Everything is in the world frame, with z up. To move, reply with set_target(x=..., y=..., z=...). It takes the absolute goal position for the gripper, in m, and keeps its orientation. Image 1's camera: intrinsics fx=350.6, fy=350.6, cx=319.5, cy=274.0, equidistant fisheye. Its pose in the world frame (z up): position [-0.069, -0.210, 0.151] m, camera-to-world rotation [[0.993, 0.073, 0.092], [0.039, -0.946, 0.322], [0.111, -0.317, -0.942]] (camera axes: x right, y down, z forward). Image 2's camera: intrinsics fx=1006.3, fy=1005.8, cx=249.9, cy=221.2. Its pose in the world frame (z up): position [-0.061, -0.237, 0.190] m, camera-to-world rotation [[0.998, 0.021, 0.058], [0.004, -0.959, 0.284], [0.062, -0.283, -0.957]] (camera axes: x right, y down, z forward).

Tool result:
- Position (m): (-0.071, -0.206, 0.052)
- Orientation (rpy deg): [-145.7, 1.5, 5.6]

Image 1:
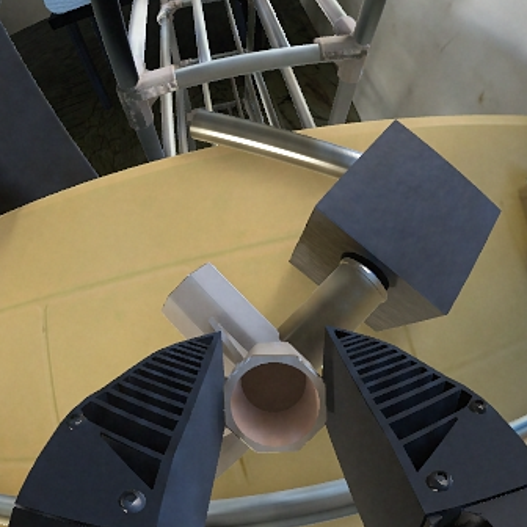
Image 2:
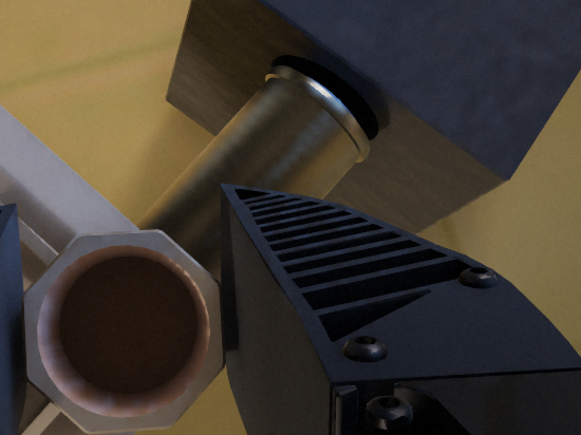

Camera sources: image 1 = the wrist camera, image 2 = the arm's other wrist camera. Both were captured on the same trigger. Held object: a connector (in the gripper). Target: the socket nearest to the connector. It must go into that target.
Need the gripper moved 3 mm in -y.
set_target(x=-0.071, y=-0.209, z=0.052)
